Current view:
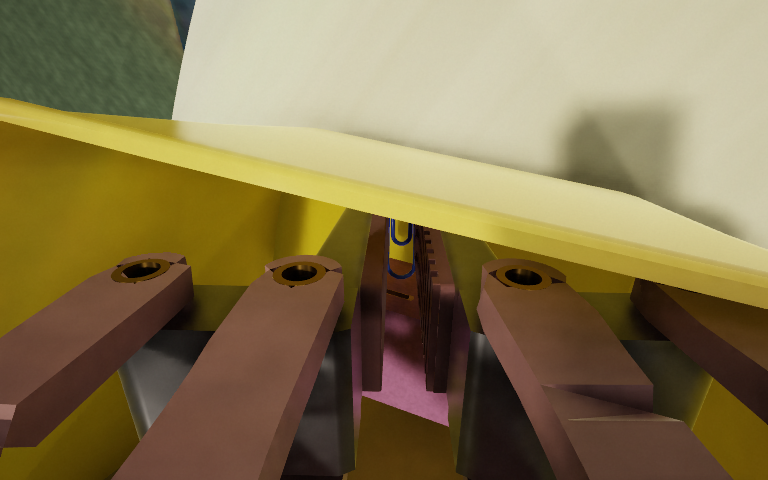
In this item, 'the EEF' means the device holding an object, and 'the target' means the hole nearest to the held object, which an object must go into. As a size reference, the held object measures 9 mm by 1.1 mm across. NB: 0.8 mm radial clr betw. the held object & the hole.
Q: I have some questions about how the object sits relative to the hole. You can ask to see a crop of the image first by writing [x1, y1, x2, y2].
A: [330, 170, 470, 310]
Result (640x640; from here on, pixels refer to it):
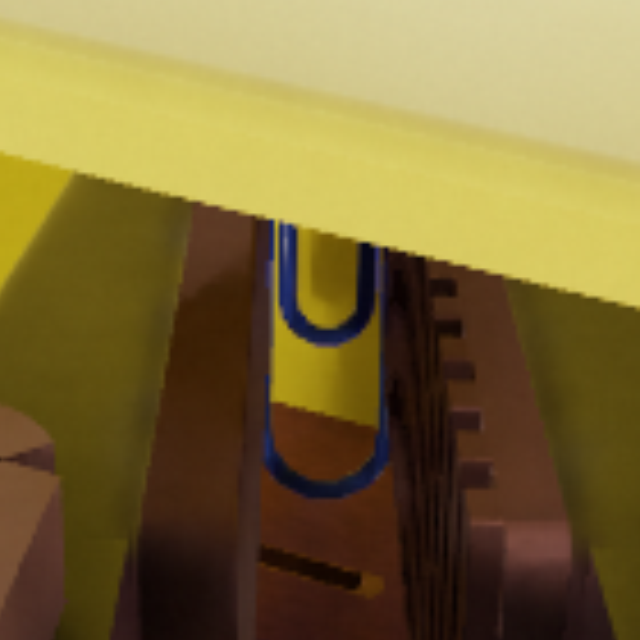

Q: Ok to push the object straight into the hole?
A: No. Tilt the object's back end 10 deg right and 11 deg to the near side, pivoting on its leading end. Twist it 11 deg clockwise, as seen from its back end. Move the object 1.8 mm left. Then push it straight in.

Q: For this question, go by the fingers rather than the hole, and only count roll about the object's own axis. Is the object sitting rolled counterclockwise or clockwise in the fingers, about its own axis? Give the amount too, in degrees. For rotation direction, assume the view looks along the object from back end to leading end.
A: Clockwise, 4 deg
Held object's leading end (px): [323, 499]
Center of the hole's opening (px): [281, 560]
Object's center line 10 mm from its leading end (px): [326, 337]
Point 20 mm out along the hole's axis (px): [342, 255]
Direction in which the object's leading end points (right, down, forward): [-0.01, 0.99, 0.10]
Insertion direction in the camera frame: [-0.17, 0.94, 0.29]
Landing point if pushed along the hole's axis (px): [309, 567]
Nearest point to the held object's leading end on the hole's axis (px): [295, 492]
